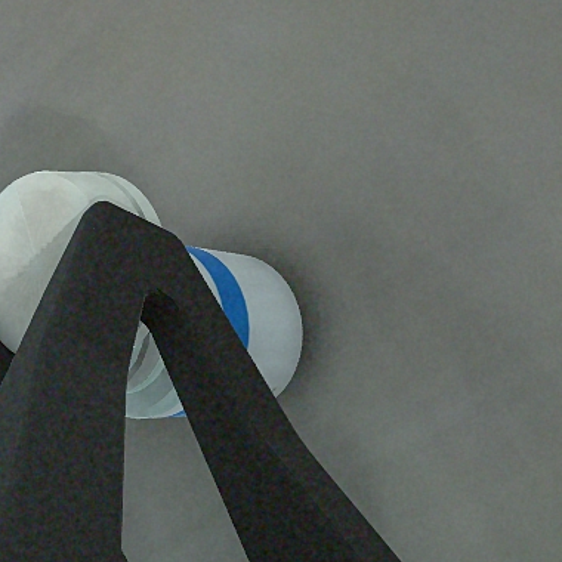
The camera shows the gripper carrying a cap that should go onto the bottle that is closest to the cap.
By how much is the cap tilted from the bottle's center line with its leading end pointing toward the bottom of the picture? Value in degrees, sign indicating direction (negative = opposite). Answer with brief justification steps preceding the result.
Leading end at (95,265)
10 mm back along its center line: (47,266)
If it were straight, that would be at (48,259)
The difference has a component of 7.3 px toward the bottom of the picture
At about 7.15 px/mm, that's 7.3 / 7.15 = 1.0 mm
Its rear end leans asin(1.0 / 10) = 6° that way, so its leading end points toward the top of the picture
Answer: -6
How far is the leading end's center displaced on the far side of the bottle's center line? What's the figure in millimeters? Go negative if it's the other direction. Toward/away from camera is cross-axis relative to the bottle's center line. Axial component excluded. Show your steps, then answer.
Leading end at (95,265), bottle at (98,326)
Gap along the axis ≈ 9.2 mm
Pushed straight on, it lands at (135,270)
Its miss has a component of 32.0 px nearer to the camera
Scale that way ≈ 4.83 px/mm
Offset = 32.0 / 4.83 = 6.6 mm
Answer: -6.6
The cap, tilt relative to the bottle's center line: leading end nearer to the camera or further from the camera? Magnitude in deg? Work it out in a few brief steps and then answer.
Leading end at (95,265)
10 mm back along its center line: (47,266)
If it were straight, that would be at (48,259)
The difference has a component of 0.0 px nearer to the camera
At about 5.04 px/mm, that's 0.0 / 5.04 = 0.0 mm
Its rear end leans asin(0.0 / 10) = 0° that way
Answer: 0°
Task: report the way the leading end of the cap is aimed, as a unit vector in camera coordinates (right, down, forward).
[0.65, 0.06, 0.76]
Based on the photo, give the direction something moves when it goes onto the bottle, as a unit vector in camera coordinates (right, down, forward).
[0.65, 0.16, 0.75]
